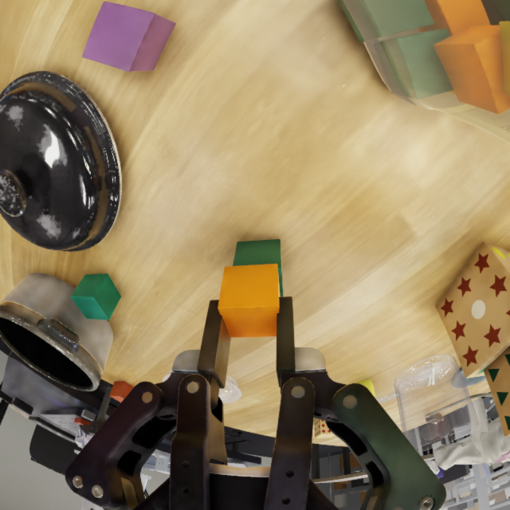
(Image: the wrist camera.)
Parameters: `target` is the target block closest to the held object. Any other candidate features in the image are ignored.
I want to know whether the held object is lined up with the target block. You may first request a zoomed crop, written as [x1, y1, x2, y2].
[180, 230, 310, 360]
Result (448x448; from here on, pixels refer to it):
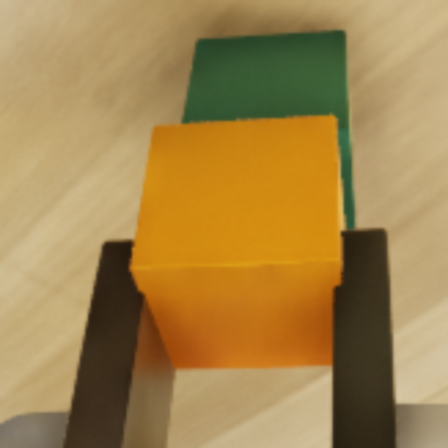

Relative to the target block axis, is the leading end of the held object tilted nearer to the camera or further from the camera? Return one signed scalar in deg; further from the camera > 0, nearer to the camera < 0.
-4.7

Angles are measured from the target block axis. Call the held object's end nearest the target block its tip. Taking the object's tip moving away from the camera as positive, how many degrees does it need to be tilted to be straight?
4.7°
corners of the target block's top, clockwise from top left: (176, 136), (350, 127), (357, 245), (203, 251)
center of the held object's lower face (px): (253, 179)

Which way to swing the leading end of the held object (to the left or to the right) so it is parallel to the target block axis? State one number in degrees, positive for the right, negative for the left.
1.1

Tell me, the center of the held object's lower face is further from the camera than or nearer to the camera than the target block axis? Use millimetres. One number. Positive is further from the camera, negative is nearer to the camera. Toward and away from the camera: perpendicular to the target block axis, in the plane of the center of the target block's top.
-4.5
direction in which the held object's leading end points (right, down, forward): [0.04, -0.68, 0.73]

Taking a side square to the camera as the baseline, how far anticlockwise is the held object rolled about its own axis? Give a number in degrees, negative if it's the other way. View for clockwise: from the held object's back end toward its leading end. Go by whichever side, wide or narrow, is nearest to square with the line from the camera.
9.0
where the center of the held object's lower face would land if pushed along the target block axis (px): (254, 172)
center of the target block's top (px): (271, 194)
